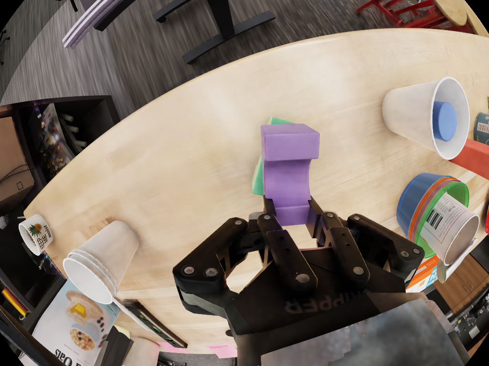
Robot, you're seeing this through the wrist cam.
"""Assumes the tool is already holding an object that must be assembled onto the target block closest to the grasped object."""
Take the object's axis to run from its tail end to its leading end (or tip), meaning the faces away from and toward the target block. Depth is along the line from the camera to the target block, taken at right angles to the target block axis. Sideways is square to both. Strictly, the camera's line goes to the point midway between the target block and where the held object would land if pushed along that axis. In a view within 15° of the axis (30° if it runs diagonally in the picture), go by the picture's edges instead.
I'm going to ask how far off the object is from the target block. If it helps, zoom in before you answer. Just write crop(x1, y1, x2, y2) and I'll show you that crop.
crop(220, 90, 390, 260)
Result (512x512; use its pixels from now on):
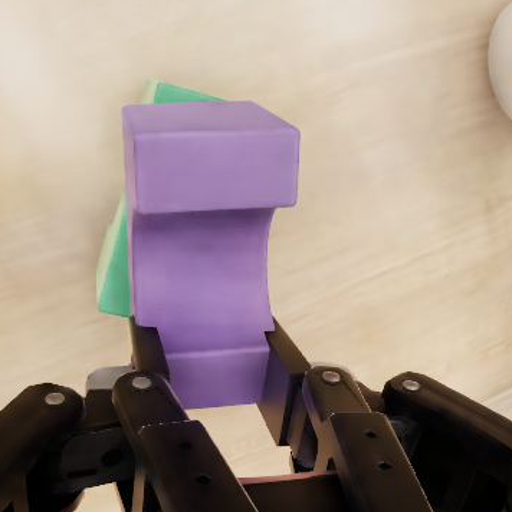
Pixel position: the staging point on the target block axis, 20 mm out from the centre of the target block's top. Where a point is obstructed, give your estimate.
(196, 235)
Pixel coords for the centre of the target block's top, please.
(185, 216)
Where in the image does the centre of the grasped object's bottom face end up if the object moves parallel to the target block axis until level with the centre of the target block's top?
(187, 222)
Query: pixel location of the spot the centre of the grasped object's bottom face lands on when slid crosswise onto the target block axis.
(187, 220)
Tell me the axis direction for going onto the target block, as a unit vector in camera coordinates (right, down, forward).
[0.03, -0.36, 0.93]
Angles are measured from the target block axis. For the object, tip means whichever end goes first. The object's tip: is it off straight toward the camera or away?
Toward, by 5°.
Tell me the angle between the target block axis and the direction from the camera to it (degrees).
17 degrees
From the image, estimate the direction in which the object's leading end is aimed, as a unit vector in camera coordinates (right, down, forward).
[0.01, -0.44, 0.90]
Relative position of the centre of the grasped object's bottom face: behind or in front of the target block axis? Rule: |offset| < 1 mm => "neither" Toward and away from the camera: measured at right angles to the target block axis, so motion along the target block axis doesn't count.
Behind
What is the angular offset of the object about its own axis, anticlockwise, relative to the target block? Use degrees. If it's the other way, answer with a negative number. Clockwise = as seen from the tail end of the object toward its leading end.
+17
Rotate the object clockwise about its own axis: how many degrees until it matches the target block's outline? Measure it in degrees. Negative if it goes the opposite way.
+17
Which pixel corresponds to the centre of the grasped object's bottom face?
(189, 227)
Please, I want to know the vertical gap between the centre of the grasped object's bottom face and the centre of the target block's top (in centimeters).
0.5 cm
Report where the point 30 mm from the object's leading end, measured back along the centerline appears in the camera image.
(210, 270)
